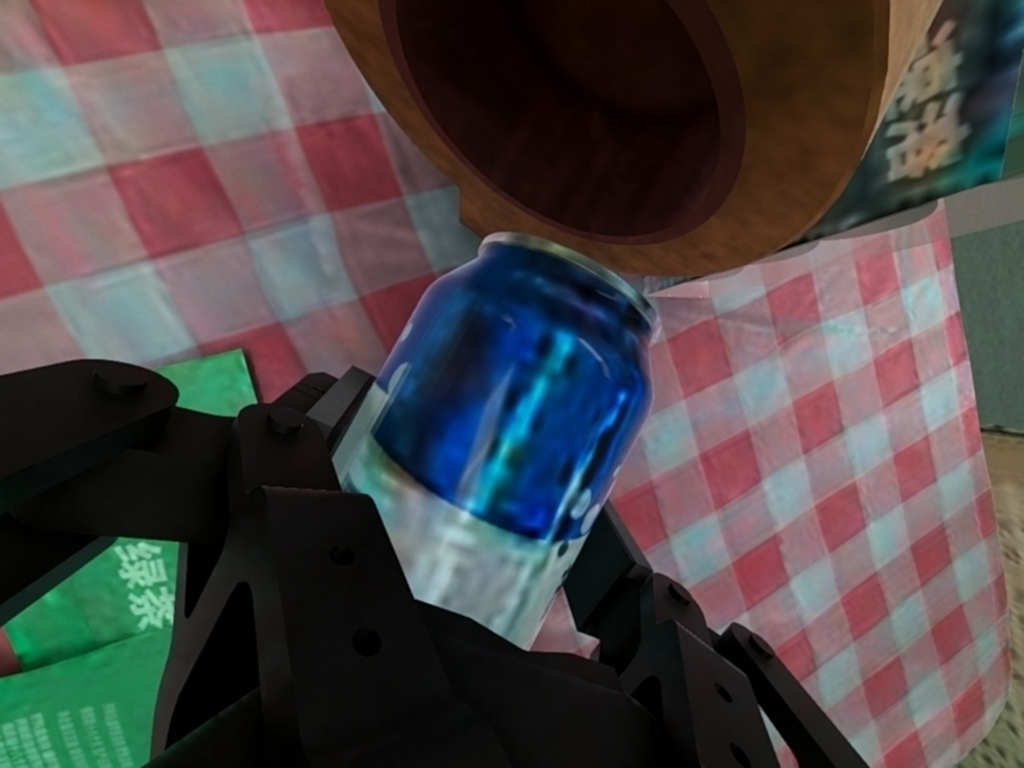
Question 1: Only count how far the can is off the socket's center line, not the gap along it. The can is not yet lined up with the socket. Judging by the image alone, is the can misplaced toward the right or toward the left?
Toward the right
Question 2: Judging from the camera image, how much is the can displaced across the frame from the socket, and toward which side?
23.1 mm toward the right
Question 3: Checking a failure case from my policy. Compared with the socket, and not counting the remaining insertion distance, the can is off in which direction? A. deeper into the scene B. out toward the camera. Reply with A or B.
A
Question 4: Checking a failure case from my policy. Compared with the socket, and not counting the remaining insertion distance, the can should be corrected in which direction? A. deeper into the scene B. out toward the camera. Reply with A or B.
B
